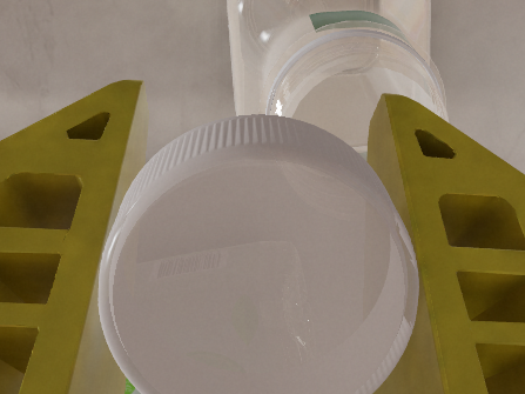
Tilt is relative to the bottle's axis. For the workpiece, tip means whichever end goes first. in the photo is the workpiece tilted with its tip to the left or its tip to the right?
left
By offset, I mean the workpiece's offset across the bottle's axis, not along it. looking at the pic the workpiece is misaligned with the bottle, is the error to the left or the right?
to the left
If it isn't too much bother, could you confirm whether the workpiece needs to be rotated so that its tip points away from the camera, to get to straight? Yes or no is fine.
No
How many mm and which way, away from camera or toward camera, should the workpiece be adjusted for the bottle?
7.7 mm away from the camera.
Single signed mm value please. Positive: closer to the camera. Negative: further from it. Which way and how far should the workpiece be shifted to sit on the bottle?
-7.7
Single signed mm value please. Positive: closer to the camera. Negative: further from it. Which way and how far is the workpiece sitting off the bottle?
7.7
